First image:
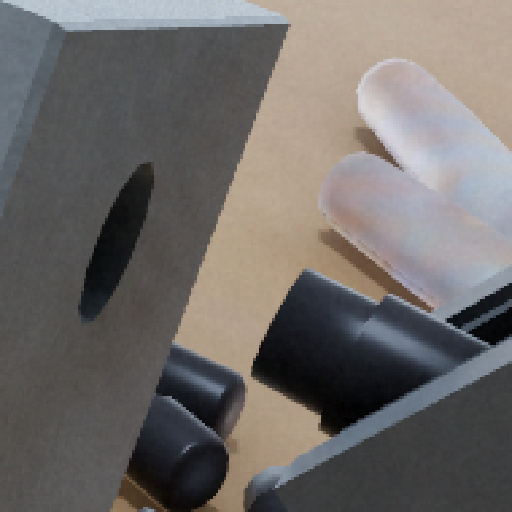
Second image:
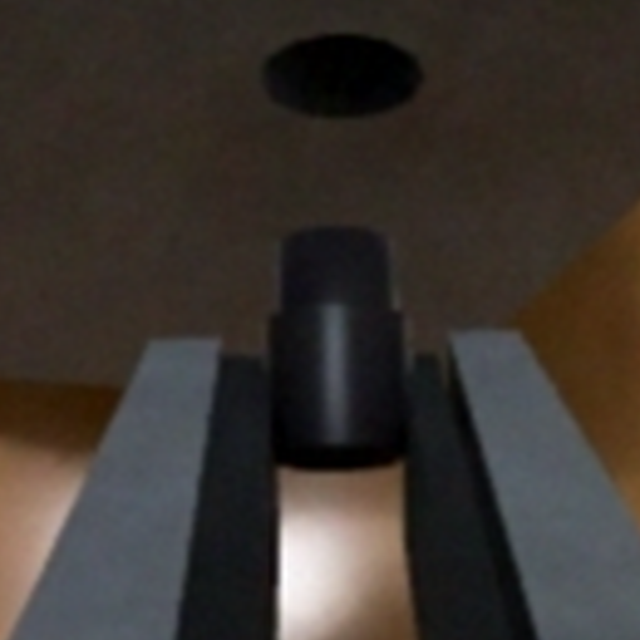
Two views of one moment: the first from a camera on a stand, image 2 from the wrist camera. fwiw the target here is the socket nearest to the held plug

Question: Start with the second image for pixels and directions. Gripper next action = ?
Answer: Swing the held plug's rear end 6° to the near side, pivoting on its leading end. Move the held plug 1 mm right. Then guide it straight in.

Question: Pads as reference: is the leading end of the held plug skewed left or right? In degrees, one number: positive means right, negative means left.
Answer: +1

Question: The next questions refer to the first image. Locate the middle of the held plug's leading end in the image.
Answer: x=279, y=322

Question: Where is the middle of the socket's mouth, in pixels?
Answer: x=116, y=243

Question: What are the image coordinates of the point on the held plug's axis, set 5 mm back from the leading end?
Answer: x=362, y=365

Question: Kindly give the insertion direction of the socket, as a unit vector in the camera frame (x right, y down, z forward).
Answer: [-0.91, -0.36, 0.21]

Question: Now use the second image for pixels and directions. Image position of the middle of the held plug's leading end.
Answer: x=334, y=243

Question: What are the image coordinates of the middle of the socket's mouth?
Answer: x=341, y=78

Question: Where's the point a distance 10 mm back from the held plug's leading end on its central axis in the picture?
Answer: x=338, y=420

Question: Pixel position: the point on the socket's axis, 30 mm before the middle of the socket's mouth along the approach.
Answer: x=350, y=597

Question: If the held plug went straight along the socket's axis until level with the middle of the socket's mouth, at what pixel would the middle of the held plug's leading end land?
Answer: x=332, y=83

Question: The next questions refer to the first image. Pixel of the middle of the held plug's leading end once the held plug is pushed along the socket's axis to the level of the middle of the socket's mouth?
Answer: x=111, y=254

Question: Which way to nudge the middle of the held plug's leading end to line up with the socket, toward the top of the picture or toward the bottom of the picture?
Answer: up

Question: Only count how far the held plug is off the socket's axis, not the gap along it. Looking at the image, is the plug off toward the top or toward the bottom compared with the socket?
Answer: It's off toward the bottom of the image.
